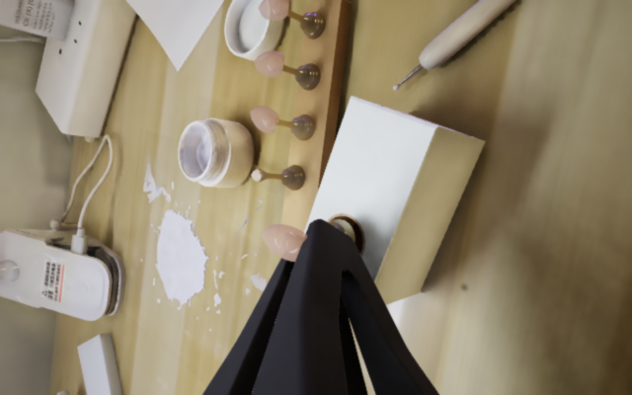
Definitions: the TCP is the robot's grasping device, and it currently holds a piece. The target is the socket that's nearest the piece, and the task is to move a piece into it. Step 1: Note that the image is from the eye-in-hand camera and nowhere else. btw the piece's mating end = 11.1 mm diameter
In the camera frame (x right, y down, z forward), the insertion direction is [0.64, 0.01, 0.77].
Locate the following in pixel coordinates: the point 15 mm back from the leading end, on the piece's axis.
[309, 241]
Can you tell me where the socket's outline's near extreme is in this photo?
[363, 238]
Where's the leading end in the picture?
[339, 238]
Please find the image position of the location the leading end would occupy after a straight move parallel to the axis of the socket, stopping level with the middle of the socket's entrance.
[352, 236]
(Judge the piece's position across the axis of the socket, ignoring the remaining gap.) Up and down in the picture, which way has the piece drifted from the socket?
Up
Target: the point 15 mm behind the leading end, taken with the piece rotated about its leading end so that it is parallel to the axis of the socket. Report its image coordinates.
[306, 241]
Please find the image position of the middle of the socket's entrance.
[342, 240]
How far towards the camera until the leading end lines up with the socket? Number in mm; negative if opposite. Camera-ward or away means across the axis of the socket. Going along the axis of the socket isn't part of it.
-4
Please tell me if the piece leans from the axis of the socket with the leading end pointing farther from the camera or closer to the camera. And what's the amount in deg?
4 degrees farther
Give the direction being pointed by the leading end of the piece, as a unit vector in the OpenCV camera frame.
[0.60, 0.02, 0.80]
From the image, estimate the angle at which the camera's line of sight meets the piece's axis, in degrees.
34
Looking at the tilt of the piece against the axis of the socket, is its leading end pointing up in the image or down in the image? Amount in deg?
0 degrees
